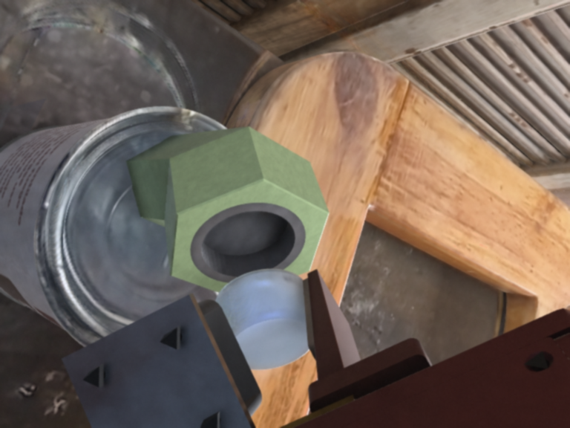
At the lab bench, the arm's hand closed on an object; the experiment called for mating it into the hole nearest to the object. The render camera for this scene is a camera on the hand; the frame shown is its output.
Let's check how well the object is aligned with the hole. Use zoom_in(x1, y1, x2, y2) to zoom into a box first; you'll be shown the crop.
zoom_in(150, 100, 390, 340)
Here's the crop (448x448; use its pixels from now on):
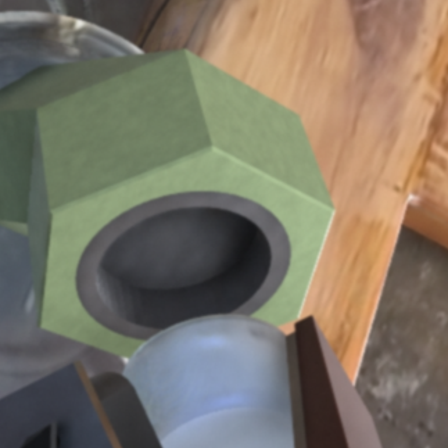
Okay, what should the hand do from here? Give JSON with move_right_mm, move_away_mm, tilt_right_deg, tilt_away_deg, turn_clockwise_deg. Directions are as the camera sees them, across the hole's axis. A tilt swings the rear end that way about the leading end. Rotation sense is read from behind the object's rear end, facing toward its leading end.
{"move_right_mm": 0.0, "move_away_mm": -5.4, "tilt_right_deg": 0, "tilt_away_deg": 1, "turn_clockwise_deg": 0}
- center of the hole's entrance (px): [185, 271]
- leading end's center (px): [208, 373]
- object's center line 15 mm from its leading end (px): [225, 444]
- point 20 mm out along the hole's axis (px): [204, 355]
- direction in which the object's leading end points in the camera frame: [-0.21, -0.68, 0.70]
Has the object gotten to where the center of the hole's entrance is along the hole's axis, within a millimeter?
no
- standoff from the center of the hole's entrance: 19.9 mm
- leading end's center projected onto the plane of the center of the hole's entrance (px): [189, 289]
